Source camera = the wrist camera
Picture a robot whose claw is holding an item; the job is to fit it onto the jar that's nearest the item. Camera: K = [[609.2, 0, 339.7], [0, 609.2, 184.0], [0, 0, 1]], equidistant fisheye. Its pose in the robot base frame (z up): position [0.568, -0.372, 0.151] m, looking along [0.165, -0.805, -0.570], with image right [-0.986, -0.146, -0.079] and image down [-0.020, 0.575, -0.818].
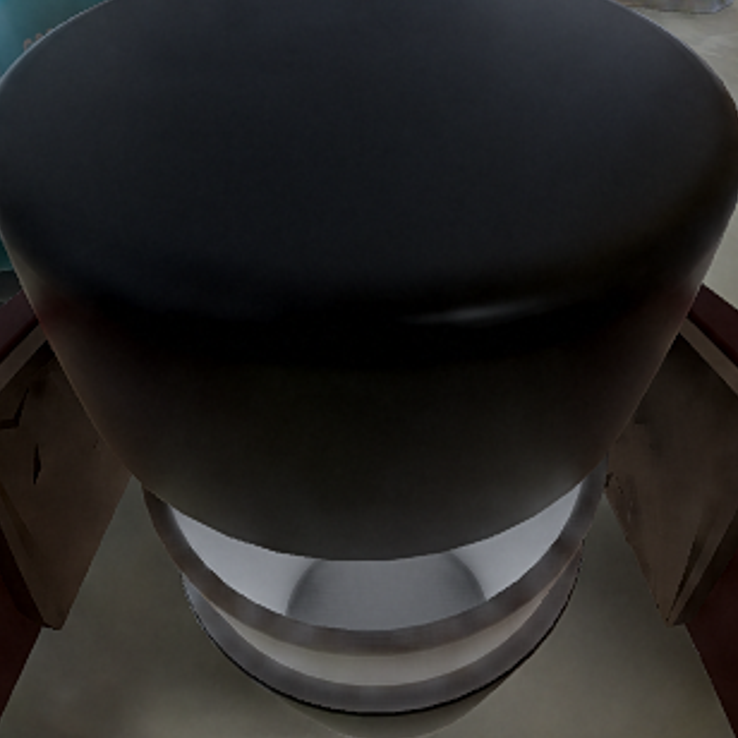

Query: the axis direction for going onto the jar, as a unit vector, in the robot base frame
[0.00, 0.00, -1.00]

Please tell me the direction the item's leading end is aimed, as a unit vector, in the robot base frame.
[0.06, 0.00, -1.00]

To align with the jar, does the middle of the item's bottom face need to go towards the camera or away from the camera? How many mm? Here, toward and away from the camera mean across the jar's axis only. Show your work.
Leading end at x=360, y=281, jar at x=371, y=413
Gap along the axis ≈ 8.2 mm
Pushed straight on, it lands at x=365, y=342
Its miss has a component of 72.0 px away from the camera
Scale that way ≈ 8.66 px/mm
Offset = 72.0 / 8.66 = 8.3 mm
Answer: towards, 8.3 mm

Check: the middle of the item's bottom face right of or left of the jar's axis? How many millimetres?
0.0 mm

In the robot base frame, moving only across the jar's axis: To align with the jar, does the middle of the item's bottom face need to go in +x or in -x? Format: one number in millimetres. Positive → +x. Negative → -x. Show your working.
Move right ≈ 0.0 mm, along [-0.98, -0.18, 0.00]
Move away from the camera ≈ -8.3 mm, along [0.18, -0.98, 0.00]
x: 0.0 × -0.98 + -8.3 × 0.18 = -1.5 mm
Answer: -1.5

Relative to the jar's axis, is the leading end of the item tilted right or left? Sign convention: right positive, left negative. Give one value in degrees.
-4

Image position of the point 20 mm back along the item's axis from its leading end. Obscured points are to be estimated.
x=361, y=65

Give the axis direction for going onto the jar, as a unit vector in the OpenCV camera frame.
[0.08, 0.82, 0.57]

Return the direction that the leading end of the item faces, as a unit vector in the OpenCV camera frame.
[0.01, 0.82, 0.58]

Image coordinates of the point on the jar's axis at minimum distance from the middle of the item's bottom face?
x=366, y=355

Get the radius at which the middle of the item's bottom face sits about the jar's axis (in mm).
8.3 mm
